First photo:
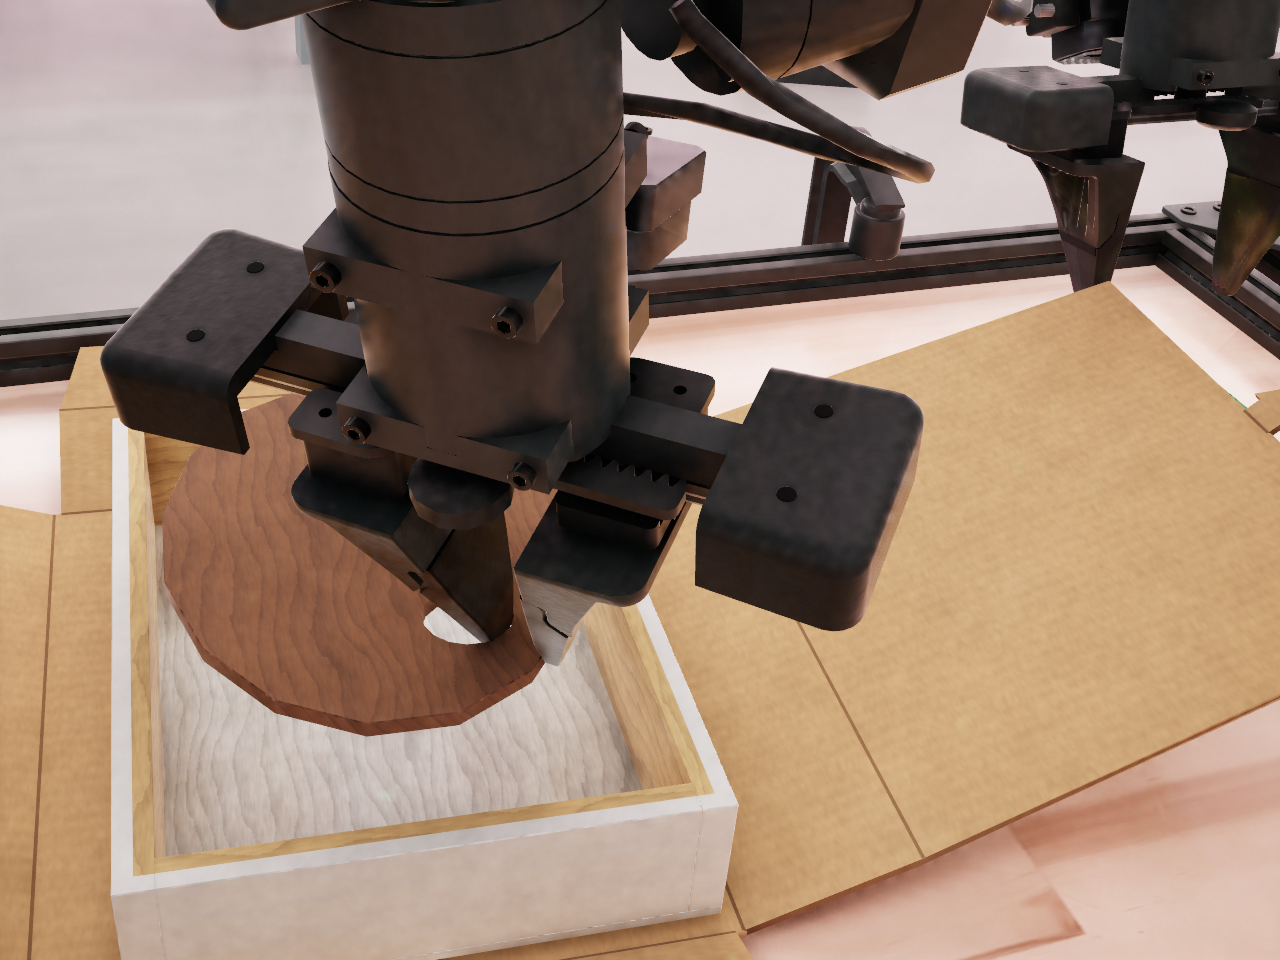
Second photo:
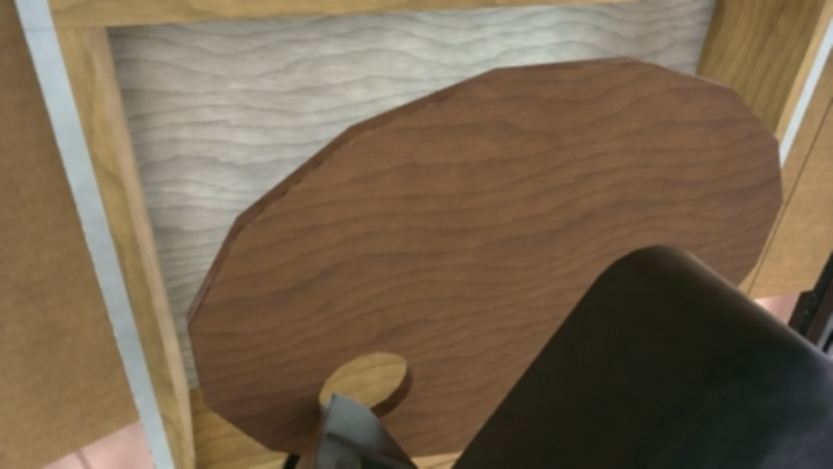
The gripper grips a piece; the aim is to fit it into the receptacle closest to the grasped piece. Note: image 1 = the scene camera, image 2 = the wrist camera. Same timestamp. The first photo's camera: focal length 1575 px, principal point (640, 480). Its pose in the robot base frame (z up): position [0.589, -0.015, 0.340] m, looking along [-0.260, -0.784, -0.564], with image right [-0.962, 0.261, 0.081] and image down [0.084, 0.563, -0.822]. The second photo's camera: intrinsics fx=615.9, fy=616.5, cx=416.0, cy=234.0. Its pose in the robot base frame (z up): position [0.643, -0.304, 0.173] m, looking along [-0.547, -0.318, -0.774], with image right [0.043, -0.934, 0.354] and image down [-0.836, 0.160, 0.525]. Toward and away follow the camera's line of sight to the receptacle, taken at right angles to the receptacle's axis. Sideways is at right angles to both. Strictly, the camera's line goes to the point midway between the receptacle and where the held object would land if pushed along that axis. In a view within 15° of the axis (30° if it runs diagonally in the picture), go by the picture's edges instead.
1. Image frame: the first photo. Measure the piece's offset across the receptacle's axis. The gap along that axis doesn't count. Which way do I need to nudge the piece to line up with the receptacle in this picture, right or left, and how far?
Right, 3.4 mm
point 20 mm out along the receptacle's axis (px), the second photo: (536, 286)
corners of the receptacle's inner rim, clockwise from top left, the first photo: (142, 431), (539, 402), (692, 783), (153, 859)
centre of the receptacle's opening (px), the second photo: (501, 246)
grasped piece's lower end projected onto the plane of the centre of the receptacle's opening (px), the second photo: (488, 237)
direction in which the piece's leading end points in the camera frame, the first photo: [-0.08, 0.83, 0.55]
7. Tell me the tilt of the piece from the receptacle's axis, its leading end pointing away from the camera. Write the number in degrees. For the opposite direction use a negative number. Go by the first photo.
-1
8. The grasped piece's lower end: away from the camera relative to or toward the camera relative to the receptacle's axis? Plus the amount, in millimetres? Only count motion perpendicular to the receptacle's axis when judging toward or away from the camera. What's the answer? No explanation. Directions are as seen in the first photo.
toward, 5.1 mm
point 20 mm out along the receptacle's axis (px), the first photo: (383, 531)
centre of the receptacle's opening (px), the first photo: (384, 585)
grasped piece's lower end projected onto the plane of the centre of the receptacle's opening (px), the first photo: (372, 597)
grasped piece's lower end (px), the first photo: (371, 540)
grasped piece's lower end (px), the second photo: (524, 279)
